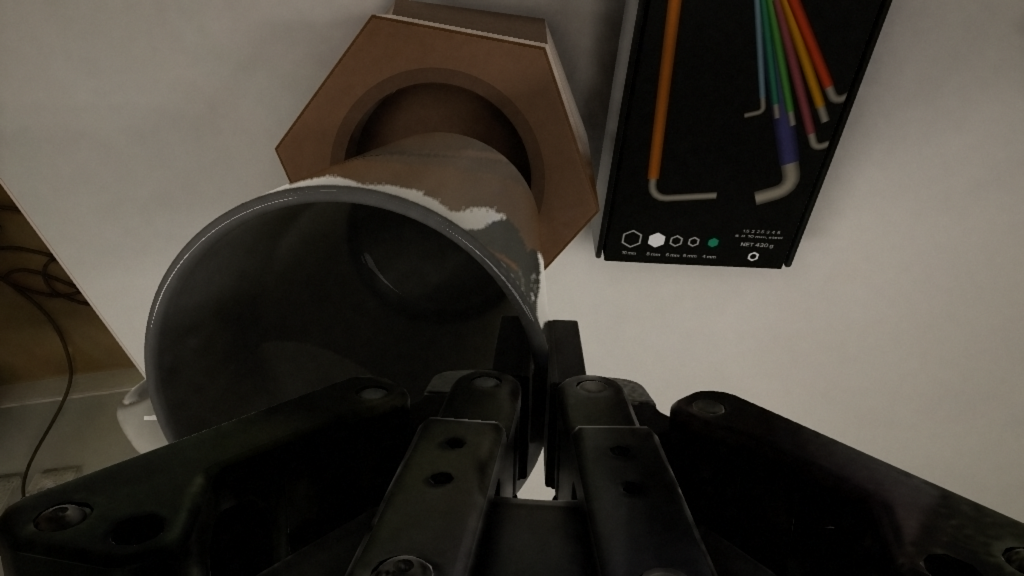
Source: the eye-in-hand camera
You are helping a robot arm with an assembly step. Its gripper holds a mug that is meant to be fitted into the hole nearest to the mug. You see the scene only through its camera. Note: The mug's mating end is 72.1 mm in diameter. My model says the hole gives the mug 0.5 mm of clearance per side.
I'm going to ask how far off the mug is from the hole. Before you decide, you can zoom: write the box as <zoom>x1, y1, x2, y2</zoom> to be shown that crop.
<zoom>180, 40, 650, 510</zoom>
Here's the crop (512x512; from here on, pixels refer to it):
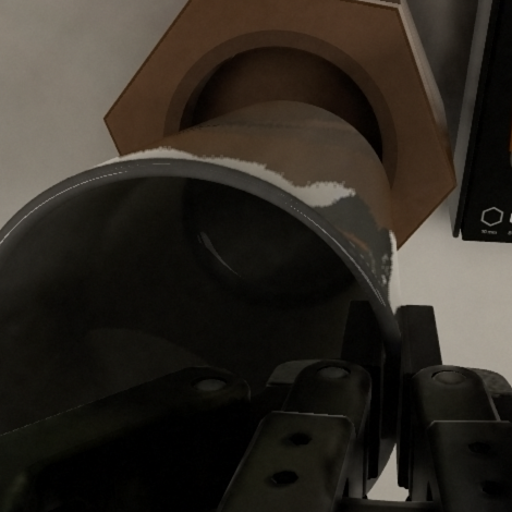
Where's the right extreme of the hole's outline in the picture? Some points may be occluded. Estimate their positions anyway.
(382, 154)
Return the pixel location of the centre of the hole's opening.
(279, 152)
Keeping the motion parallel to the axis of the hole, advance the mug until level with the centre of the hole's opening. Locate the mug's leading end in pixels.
(297, 187)
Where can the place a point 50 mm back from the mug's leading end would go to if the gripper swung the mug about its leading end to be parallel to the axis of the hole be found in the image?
(257, 255)
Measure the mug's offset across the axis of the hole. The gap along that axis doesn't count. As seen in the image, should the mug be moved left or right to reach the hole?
Left
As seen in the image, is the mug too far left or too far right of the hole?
Too far right
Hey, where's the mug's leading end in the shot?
(286, 207)
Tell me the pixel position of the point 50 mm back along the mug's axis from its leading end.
(257, 254)
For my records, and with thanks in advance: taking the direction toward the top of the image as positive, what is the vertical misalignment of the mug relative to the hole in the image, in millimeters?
-12.8 mm
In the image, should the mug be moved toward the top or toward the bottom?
Top
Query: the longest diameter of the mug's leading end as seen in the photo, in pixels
214 px
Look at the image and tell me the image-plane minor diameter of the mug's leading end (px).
202 px
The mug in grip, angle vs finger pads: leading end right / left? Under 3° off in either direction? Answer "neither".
neither
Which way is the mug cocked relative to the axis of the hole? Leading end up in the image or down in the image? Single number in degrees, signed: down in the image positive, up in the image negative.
0
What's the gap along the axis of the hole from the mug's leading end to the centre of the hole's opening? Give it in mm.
Can't tell exactly when looking along the axis: roughly 0 to 30 mm. A side view would help.
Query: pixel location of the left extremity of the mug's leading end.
(181, 205)
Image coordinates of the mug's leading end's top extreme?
(282, 99)
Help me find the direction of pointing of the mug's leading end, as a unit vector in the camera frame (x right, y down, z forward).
[0.07, -0.33, 0.94]
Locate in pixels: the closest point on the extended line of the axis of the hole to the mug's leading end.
(266, 169)
